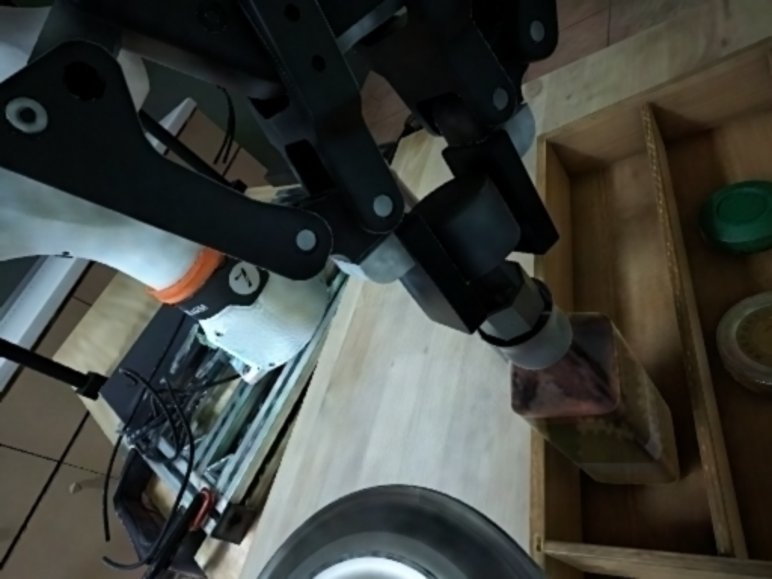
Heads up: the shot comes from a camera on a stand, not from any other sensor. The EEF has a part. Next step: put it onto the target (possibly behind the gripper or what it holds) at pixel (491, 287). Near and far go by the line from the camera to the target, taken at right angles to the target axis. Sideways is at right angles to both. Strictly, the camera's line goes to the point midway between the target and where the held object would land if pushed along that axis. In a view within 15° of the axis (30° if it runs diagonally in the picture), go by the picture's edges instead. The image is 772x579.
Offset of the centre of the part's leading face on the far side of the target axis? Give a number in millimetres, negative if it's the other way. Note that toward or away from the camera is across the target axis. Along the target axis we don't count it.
-2.2
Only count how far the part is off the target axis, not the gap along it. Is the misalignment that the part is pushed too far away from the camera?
No
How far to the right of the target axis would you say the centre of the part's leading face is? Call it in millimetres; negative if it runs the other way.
3.4
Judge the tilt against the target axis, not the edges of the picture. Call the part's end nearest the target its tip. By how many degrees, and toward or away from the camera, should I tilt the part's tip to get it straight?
14.7 degrees, away from the camera.
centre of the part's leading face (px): [476, 252]
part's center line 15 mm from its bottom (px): [448, 210]
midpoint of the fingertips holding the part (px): [492, 282]
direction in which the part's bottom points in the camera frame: [0.58, 0.72, 0.39]
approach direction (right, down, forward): [0.61, 0.53, 0.59]
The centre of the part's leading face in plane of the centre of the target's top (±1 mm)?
no
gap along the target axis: 16.4 mm
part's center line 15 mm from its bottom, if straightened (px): [448, 219]
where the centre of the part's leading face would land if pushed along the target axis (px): [503, 283]
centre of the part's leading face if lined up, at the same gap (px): [463, 256]
